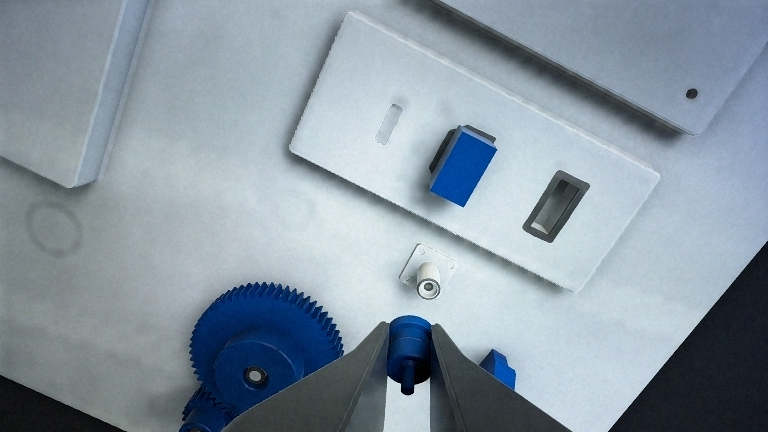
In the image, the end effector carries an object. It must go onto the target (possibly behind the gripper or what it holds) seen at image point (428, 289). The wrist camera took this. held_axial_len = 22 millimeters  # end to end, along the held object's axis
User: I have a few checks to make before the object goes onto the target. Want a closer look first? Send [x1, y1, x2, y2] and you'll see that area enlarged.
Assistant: [360, 230, 540, 410]
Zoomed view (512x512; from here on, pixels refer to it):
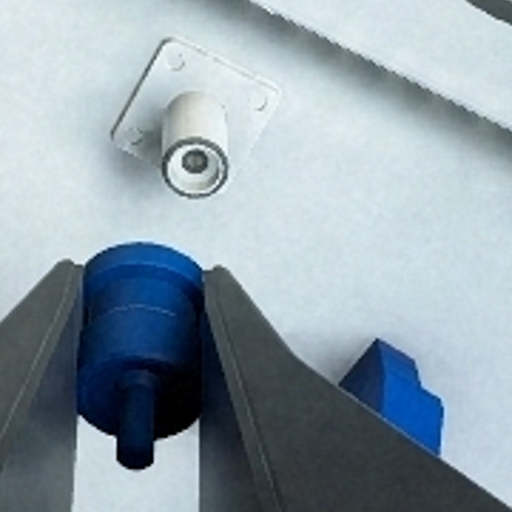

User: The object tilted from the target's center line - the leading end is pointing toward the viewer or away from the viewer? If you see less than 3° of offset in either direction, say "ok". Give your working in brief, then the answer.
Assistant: If it were straight, the object would be seen about 31° from end-on
It's seen about 46° from end-on
Its tail end leans 46 - 31 = 15° away from the viewer, so its leading end points toward the viewer
Answer: toward

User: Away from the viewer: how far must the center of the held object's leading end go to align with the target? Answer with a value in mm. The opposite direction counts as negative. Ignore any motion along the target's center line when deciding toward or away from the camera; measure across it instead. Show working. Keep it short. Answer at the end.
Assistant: Leading end at x=143, y=288, target at x=195, y=169
Gap along the axis ≈ 23.9 mm
Pushed straight on, it lands at x=149, y=186
Its miss has a component of 18.8 px away from the viewer
Scale that way ≈ 7.2 px/mm
Offset = 18.8 / 7.2 = 2.6 mm
Answer: -2.6
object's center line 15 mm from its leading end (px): x=137, y=400
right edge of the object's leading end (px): x=211, y=291
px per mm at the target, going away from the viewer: 7.2
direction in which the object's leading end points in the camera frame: [0.08, -0.54, 0.84]
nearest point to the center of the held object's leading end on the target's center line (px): x=196, y=269
